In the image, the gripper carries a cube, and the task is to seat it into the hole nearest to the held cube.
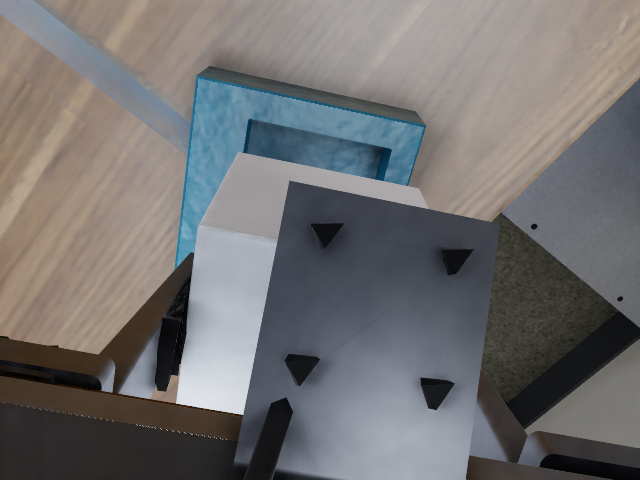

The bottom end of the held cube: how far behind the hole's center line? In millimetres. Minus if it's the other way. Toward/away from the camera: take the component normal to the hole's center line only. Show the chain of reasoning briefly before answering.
Leading end at (311, 251), hole at (306, 201)
Gap along the axis ≈ 73.1 mm
Pushed straight in, it lands at (314, 186)
Its miss has a component of 15.4 px toward the viewer
Scale that way ≈ 1.88 px/mm
Offset = 15.4 / 1.88 = 8.2 mm
Answer: -8.2

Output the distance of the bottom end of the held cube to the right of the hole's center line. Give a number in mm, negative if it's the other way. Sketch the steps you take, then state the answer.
Leading end at (311, 251), hole at (306, 201)
Gap along the axis ≈ 73.1 mm
Pushed straight in, it lands at (314, 186)
Its miss has a component of 6.7 px to the right
Scale that way ≈ 2.0 px/mm
Offset = 6.7 / 2.0 = 3.4 mm
Answer: +3.4

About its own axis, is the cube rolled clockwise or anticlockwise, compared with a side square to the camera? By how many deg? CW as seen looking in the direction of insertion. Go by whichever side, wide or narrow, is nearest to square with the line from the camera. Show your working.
Across its leading end, its midline runs from (225, 235) to (396, 267)
Square to the camera, that would run from (224, 246) to (398, 256)
So it's rolled about 9° clockwise
Answer: 9 deg clockwise

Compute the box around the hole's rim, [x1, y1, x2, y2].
[227, 118, 392, 274]

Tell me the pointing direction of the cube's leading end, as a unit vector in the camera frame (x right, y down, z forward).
[0.01, -0.42, 0.91]

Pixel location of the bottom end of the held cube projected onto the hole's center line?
(302, 270)
